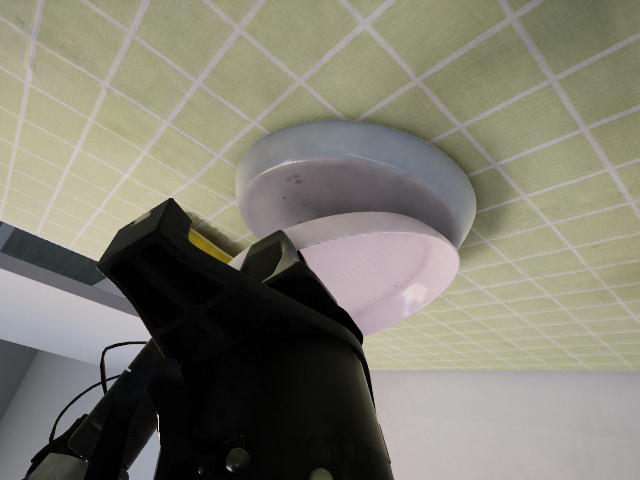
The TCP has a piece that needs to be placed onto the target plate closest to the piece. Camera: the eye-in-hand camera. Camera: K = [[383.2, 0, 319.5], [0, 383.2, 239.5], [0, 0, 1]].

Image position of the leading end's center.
(326, 280)
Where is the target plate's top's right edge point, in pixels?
(454, 253)
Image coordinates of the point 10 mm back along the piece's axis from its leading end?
(330, 292)
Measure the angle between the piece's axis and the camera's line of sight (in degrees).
64°
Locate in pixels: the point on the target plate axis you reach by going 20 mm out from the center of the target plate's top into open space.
(341, 256)
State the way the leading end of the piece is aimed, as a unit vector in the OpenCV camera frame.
[-0.24, -0.82, 0.52]
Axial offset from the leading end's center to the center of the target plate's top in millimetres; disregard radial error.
36.4 mm
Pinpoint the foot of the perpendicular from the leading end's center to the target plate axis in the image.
(338, 276)
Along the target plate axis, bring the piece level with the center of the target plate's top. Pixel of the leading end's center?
(335, 238)
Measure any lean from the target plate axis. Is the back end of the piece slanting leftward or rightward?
It slants rightward.
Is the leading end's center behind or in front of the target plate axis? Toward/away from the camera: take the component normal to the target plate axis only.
Behind
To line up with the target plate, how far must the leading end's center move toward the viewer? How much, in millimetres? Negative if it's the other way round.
11.0
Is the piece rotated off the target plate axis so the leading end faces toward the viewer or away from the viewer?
Away
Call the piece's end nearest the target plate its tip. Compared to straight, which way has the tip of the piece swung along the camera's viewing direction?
Away from the camera
